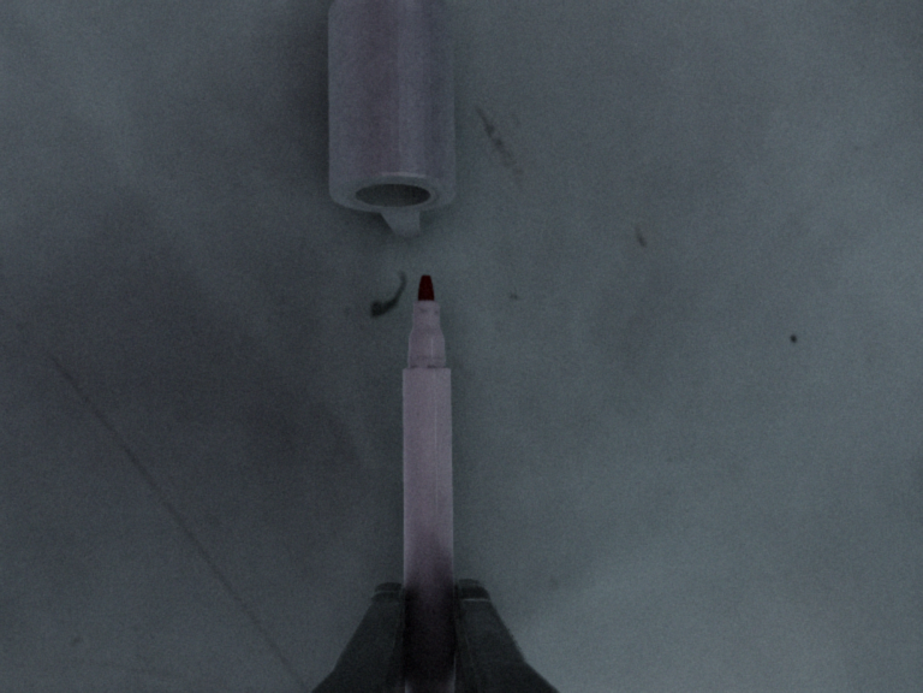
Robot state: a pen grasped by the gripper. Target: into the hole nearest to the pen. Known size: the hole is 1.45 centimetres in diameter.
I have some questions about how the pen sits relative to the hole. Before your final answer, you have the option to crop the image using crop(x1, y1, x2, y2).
crop(270, 110, 580, 420)
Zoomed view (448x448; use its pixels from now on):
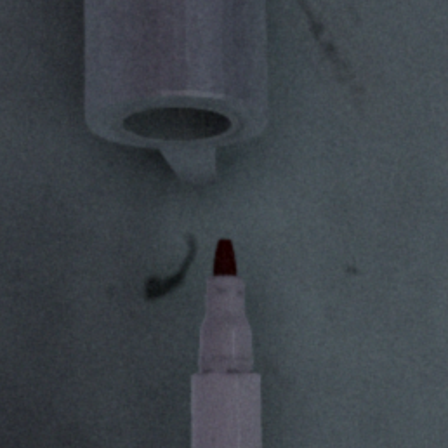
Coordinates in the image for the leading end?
(224, 239)
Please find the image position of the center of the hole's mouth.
(177, 124)
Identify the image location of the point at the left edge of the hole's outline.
(122, 124)
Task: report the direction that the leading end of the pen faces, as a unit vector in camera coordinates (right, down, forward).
[-0.01, -1.00, 0.10]
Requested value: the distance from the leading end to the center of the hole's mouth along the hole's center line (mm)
15.1 mm
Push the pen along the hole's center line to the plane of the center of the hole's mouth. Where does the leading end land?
(222, 129)
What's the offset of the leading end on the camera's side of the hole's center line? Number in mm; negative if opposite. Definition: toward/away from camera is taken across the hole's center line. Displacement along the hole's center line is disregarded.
-2.3
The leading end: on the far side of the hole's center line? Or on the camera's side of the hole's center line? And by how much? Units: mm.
Far side, 2.3 mm
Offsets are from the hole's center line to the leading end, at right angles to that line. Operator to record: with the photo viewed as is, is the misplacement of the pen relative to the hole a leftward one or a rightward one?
Rightward
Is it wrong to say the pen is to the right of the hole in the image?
No
